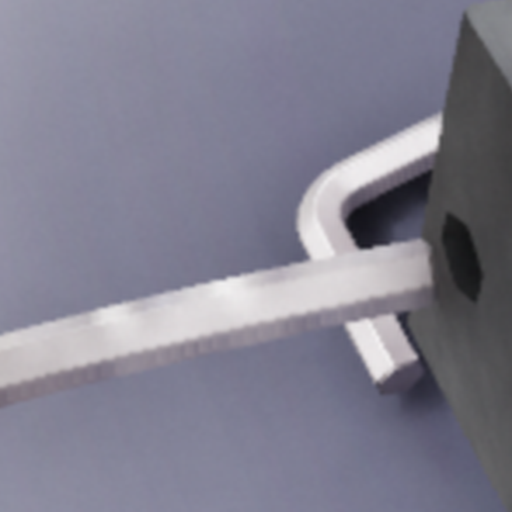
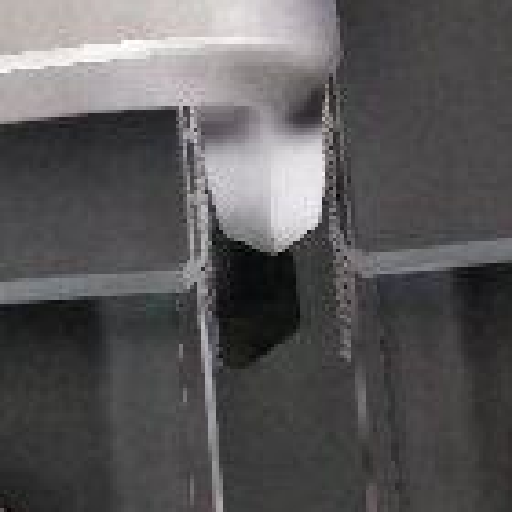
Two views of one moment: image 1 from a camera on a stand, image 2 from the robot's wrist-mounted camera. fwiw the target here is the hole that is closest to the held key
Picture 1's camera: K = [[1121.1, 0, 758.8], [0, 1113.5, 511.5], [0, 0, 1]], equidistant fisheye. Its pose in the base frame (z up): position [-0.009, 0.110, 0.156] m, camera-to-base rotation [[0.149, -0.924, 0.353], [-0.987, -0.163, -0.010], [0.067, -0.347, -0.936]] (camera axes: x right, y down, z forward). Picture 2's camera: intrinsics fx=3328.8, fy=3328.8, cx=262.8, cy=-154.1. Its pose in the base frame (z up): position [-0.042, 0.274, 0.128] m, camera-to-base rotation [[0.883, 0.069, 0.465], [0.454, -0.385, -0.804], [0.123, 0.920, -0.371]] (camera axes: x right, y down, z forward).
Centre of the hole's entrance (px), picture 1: x=461, y=257
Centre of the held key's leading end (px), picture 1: x=431, y=271
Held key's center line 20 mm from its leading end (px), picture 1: x=181, y=325
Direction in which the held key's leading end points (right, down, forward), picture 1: [0.90, -0.23, 0.36]
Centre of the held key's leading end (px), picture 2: x=267, y=199
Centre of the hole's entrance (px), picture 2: x=232, y=296
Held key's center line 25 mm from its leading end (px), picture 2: x=264, y=150
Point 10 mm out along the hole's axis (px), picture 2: x=188, y=314
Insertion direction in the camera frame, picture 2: [0.19, 0.05, 0.98]
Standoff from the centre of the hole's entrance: 0.8 mm
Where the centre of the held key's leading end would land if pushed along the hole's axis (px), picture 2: x=270, y=199
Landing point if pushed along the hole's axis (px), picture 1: x=441, y=268

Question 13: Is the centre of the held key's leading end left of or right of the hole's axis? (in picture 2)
Right

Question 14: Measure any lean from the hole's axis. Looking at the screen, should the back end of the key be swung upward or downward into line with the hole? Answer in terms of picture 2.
downward

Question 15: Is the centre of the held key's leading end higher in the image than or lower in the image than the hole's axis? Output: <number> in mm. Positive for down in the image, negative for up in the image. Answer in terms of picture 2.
-4.8

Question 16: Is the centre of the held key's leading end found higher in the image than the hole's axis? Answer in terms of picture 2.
Yes

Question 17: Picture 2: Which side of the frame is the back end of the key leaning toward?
Right

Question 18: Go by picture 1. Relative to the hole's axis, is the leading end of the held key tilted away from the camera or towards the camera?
Towards

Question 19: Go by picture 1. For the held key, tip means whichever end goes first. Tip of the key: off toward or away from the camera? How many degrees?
Toward, 11°
